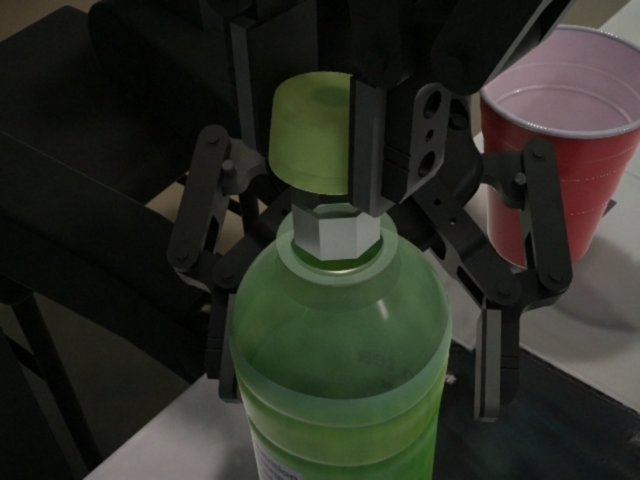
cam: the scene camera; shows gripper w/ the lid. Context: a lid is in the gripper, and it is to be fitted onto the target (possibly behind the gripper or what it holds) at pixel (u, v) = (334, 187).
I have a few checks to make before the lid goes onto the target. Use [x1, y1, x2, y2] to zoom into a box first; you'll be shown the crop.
[230, 70, 460, 300]
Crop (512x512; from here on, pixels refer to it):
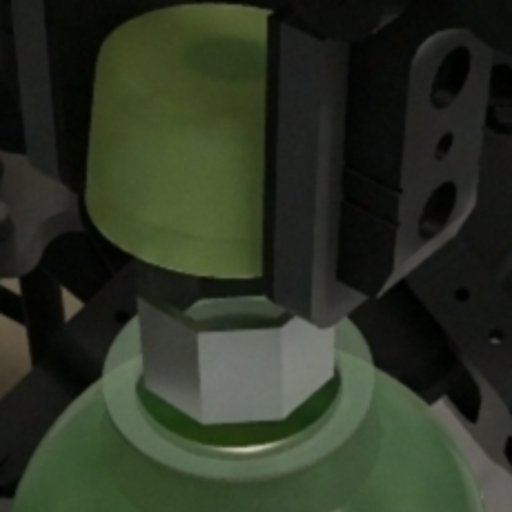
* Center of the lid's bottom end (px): [216, 204]
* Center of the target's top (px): [233, 262]
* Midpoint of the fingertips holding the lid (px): [227, 163]
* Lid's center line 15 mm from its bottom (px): [229, 84]
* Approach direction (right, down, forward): [0.04, 0.70, 0.72]
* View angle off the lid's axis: 58°
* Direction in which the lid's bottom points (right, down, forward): [-0.09, 0.80, 0.60]
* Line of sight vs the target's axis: 48°
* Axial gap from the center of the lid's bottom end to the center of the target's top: 7.4 mm
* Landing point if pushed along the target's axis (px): [218, 254]
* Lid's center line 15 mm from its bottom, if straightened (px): [211, 96]

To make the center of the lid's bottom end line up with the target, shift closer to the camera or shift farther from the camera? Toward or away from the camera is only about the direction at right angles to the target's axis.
Closer

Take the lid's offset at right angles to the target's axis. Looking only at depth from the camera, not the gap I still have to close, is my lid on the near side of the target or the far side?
It's on the far side.

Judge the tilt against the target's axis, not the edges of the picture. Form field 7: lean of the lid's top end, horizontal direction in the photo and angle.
Right, 7°

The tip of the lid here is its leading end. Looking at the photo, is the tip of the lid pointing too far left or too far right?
It's pointing too far left.

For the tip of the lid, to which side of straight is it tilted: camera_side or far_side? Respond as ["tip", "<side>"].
["tip", "camera_side"]

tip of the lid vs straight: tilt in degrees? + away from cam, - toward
-9°
